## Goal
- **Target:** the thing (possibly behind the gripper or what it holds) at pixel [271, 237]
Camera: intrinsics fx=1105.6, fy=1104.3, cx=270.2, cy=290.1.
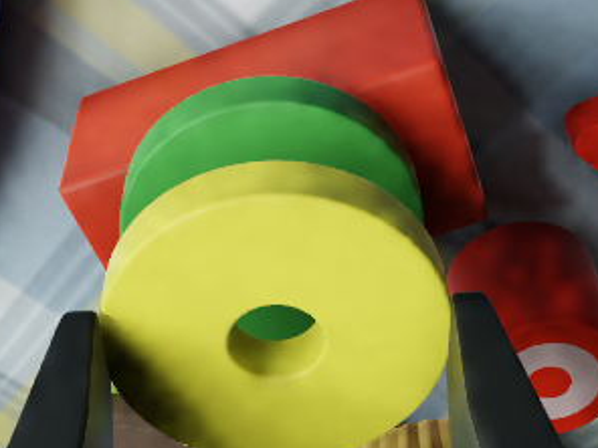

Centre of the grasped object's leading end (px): (275, 303)
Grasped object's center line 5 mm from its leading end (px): (275, 328)
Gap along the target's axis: 19.0 mm
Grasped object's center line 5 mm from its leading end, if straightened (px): (275, 329)
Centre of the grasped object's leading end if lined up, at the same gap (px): (273, 322)
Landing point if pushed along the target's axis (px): (273, 219)
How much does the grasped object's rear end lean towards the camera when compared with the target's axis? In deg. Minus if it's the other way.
0
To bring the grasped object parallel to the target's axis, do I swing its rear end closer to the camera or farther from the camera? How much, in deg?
0°
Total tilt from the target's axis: 0°
